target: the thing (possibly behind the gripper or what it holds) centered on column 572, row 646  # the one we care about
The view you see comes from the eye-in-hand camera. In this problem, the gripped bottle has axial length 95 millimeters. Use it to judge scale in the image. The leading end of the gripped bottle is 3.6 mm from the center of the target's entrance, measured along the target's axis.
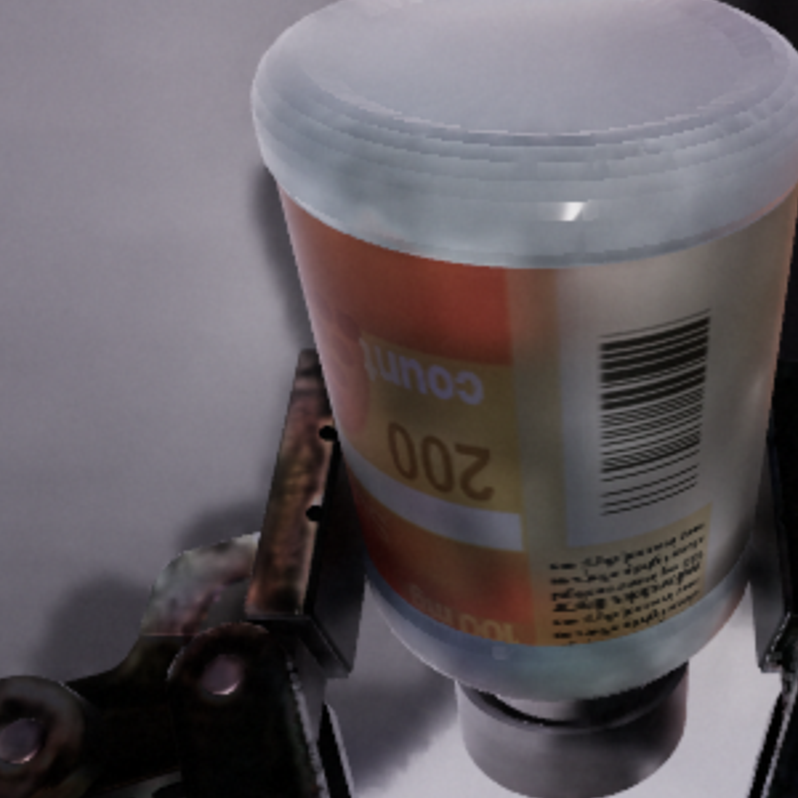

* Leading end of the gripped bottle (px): [569, 638]
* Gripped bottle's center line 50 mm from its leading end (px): [558, 396]
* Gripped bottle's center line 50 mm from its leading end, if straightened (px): [560, 358]
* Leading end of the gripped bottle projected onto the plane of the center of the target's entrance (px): [569, 655]
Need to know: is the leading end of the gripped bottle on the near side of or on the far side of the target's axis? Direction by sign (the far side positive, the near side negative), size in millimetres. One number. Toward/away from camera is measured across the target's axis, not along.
-2
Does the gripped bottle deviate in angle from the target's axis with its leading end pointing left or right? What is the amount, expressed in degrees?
0°
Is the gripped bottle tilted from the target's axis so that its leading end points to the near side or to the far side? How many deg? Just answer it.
Far side, 11°
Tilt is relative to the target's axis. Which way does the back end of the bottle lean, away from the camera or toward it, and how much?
Toward the camera, 11 degrees.
